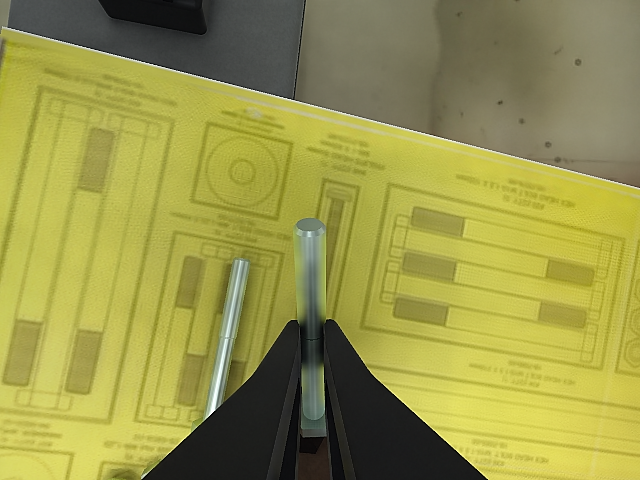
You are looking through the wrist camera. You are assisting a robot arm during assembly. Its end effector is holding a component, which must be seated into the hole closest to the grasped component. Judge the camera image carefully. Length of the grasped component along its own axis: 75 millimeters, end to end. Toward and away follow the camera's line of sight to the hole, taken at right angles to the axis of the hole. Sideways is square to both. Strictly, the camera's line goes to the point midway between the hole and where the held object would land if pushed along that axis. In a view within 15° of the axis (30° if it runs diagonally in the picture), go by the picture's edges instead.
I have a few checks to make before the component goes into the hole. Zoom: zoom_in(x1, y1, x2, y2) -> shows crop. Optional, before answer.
zoom_in(230, 250, 460, 480)
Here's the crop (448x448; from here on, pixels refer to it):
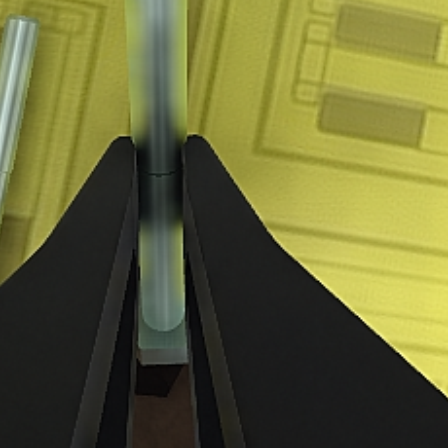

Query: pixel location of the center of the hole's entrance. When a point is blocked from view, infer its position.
(141, 352)

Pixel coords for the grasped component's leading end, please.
(163, 330)

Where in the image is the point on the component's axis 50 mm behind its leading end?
(158, 111)

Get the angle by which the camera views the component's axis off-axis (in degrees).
32.4°

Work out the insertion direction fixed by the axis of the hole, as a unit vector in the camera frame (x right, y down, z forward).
[-0.26, 0.80, 0.54]

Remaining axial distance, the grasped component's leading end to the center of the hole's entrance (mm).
4 mm

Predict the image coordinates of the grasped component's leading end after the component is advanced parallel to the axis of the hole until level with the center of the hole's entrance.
(157, 343)

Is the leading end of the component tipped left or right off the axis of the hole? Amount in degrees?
right, 14.3°

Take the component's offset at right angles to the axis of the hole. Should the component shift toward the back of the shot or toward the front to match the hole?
Toward the front

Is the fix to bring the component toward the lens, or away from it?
Toward the lens, 3 mm.

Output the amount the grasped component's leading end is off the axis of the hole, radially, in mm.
3 mm
